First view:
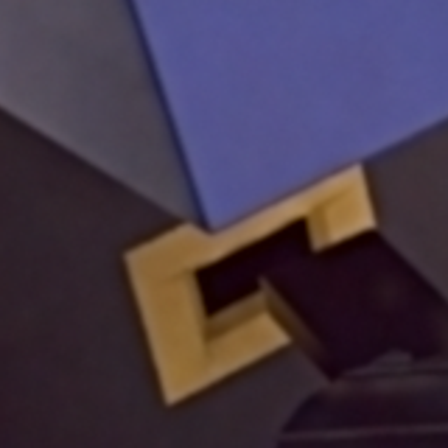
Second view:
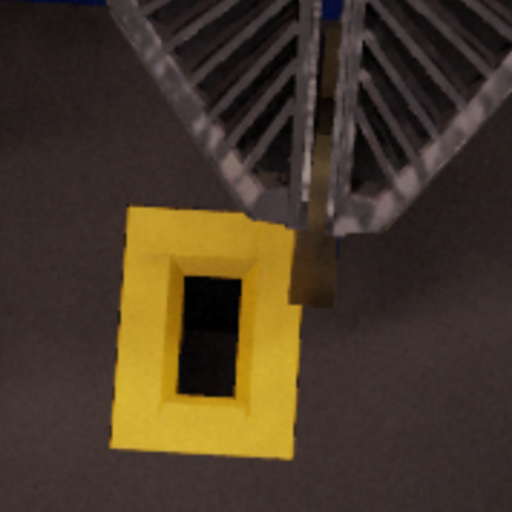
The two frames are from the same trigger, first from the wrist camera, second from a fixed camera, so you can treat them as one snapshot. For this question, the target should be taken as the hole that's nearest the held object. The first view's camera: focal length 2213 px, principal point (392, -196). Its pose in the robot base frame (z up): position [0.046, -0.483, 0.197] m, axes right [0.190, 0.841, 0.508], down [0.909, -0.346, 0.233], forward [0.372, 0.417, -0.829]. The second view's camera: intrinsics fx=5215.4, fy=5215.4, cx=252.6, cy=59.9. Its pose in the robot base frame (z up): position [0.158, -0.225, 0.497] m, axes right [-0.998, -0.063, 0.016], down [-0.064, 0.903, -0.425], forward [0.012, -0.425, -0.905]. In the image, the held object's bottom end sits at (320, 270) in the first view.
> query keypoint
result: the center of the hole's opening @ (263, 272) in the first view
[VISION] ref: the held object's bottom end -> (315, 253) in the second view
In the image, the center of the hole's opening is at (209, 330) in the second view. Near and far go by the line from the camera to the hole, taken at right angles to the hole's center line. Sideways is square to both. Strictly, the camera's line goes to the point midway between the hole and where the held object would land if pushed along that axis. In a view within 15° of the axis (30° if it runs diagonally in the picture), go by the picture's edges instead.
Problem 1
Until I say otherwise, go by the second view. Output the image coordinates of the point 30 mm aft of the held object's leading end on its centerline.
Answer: (328, 102)
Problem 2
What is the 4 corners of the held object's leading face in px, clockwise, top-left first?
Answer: (296, 198), (342, 202), (333, 308), (287, 304)
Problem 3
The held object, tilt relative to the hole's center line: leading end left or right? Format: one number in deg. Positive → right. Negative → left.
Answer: -0.5
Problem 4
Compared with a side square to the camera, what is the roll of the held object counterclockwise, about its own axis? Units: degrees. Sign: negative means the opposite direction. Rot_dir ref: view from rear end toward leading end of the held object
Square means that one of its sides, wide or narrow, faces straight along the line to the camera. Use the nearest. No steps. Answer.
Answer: -0.1
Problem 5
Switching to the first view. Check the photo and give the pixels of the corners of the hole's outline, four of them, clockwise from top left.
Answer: (188, 272), (318, 208), (334, 273), (206, 338)
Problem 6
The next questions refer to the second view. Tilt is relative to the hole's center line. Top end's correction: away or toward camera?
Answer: toward
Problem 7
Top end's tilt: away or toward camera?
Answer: away
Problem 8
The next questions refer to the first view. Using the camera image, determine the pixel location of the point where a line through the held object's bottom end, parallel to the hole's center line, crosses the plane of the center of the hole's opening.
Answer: (230, 193)
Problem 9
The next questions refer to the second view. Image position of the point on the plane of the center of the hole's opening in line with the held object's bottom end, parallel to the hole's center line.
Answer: (310, 325)
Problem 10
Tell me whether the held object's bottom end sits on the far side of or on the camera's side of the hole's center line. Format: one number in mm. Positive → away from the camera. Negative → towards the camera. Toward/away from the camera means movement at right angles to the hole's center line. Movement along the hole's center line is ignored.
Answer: 1
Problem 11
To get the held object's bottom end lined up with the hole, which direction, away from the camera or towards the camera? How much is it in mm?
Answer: towards, 1 mm
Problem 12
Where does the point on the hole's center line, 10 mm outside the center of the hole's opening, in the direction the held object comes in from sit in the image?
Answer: (210, 291)
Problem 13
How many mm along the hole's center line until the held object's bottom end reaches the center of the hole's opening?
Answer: 18 mm
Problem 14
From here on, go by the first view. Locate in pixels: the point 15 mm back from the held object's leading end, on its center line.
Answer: (395, 347)
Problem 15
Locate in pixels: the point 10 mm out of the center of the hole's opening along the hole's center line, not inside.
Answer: (311, 316)
